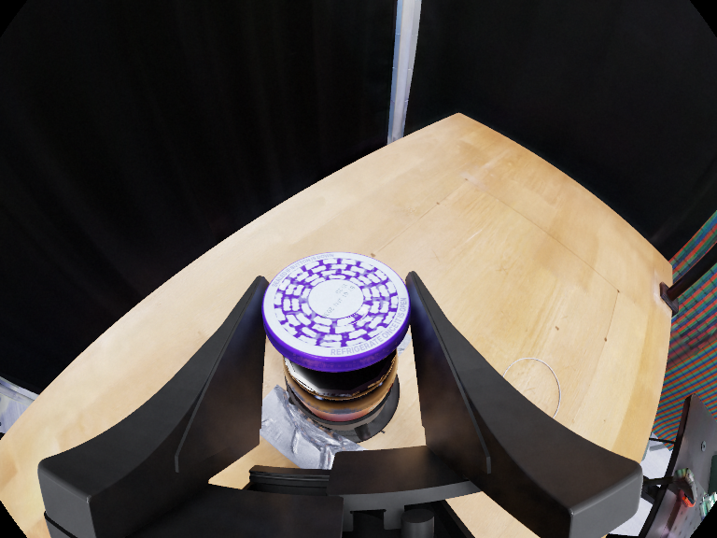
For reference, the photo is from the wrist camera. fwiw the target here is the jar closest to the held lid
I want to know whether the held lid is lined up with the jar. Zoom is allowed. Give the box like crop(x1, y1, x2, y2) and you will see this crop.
crop(230, 200, 490, 460)
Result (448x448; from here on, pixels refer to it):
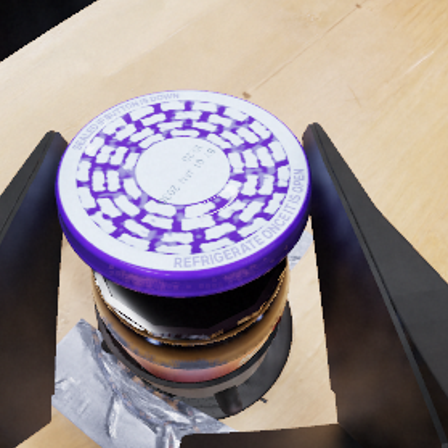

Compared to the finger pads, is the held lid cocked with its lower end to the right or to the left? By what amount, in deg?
1 degree left

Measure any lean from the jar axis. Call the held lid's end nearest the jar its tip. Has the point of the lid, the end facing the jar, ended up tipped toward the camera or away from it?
Toward the camera

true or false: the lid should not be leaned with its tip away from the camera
false

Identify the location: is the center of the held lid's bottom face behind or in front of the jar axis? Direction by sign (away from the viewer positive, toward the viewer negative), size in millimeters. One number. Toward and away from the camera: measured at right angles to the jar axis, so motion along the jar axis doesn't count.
5

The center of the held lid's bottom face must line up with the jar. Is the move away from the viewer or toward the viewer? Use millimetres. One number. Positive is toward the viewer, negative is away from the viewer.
5

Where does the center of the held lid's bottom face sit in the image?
[183, 187]

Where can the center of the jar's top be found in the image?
[186, 235]

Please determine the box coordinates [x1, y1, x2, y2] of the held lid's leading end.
[58, 108, 311, 298]

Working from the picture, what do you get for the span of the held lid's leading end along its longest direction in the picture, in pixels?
253

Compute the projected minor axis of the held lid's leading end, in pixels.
189

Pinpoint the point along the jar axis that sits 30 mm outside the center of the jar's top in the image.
[183, 189]

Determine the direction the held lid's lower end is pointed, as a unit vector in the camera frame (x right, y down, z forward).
[-0.02, 0.77, 0.64]

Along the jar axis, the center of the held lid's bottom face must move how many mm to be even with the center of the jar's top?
20 mm

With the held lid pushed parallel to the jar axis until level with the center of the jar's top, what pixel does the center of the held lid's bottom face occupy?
[186, 218]

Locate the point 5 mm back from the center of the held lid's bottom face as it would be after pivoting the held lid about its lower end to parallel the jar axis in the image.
[183, 178]
